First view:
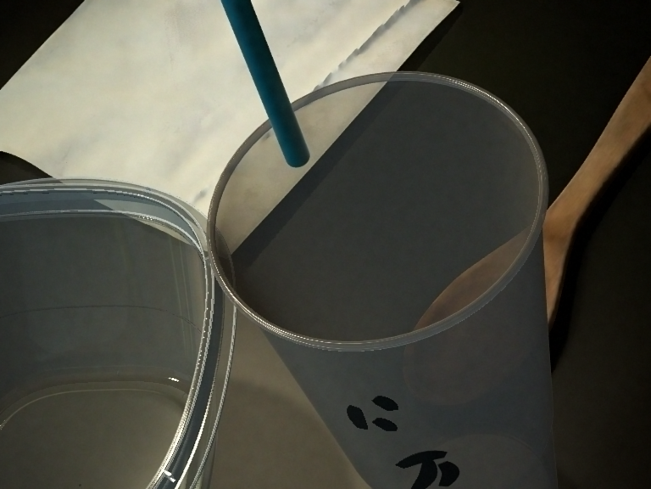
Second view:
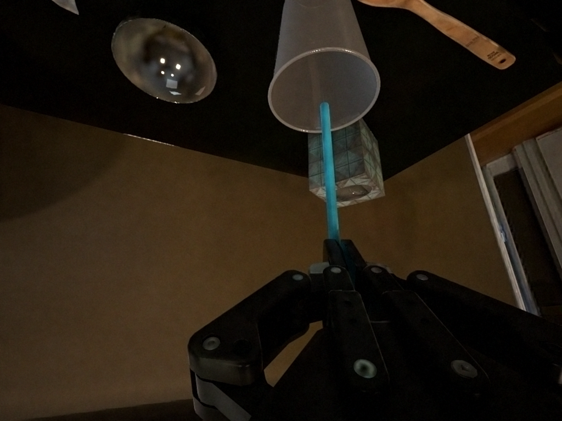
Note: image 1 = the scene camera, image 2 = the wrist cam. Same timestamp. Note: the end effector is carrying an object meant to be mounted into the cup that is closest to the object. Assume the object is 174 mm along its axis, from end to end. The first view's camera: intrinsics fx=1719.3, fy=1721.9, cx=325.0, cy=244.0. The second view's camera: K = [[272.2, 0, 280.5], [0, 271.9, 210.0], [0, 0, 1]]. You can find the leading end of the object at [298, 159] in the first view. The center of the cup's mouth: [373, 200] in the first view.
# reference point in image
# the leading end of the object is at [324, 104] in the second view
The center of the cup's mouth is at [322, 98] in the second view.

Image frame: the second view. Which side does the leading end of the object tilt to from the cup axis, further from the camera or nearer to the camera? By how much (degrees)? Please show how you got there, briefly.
If it were straight, the object would be seen about 48° from end-on
It's seen about 47° from end-on
Its tail end leans 48 - 47 = 1° nearer to the camera, so its leading end points further from the camera
Final answer: 1° further
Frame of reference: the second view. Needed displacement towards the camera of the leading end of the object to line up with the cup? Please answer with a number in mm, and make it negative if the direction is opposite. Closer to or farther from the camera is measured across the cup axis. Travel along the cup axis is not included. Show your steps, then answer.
The second view: leading end at [324, 104], cup at [322, 98]
The first view: leading end at [298, 159], cup at [373, 200]
Let g be the gap along the axis, d the offset away from the second view's camera, and s the offset to the right in the second view
s ≈ 0.9 mm
In the second view it looks 4.6 mm out along the axis: 0.73 g + 0.69 d = 4.6
In the first view it looks -15.4 mm across the axis (right is positive): 0.98 d + 0.2 s = -15.4
Solving: g = 21.3 mm, d = -15.9 mm
Final answer: -15.9
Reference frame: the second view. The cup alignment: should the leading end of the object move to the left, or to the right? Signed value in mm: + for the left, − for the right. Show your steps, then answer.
Leading end at [324, 104], cup at [322, 98]
Gap along the axis ≈ 21.4 mm
Pushed straight in, it lands at [322, 84]
Its miss has a component of 1.1 px to the right
Scale that way ≈ 1.18 px/mm
Offset = 1.1 / 1.18 = 0.9 mm
Final answer: 0.9
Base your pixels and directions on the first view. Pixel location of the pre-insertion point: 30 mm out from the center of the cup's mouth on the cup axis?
[349, 131]
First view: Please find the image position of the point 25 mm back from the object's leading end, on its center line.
[274, 98]
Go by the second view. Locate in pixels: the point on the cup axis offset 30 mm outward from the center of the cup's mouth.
[324, 126]
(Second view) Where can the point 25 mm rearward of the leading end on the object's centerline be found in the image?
[326, 129]
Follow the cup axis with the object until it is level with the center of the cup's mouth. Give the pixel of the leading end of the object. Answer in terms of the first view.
[317, 208]
